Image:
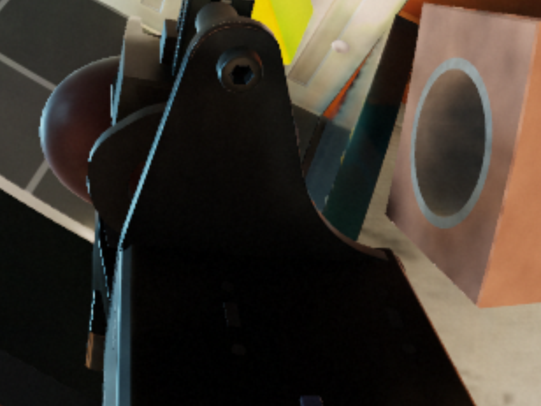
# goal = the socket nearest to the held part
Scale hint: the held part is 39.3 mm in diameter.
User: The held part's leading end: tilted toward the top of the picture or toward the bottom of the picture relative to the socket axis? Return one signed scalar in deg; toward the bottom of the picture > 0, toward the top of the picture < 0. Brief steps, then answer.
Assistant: Leading end at [297, 141]
50 mm back along its center line: [90, 131]
If it were straight, that would be at [91, 115]
The difference has a component of 15.8 px toward the bottom of the picture
At about 4.19 px/mm, that's 15.8 / 4.19 = 3.8 mm
Its back end leans asin(3.8 / 50) = 4° that way, so its leading end points toward the top of the picture
Answer: -4
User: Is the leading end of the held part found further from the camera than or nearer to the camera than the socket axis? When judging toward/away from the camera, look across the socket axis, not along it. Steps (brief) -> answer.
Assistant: Leading end at [297, 141], socket at [446, 142]
Gap along the axis ≈ 42.6 mm
Pushed straight in, it lands at [451, 151]
Its miss has a component of 5.4 px nearer to the camera
Scale that way ≈ 1.74 px/mm
Offset = 5.4 / 1.74 = 3.1 mm
Answer: nearer
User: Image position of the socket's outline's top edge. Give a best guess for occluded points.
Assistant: [451, 68]
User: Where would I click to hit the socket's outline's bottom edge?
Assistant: [440, 216]
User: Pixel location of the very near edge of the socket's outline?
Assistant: [485, 143]
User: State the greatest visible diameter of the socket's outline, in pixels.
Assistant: 149 px
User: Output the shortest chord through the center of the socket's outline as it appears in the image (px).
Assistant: 70 px
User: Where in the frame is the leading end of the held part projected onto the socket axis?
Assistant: [295, 131]
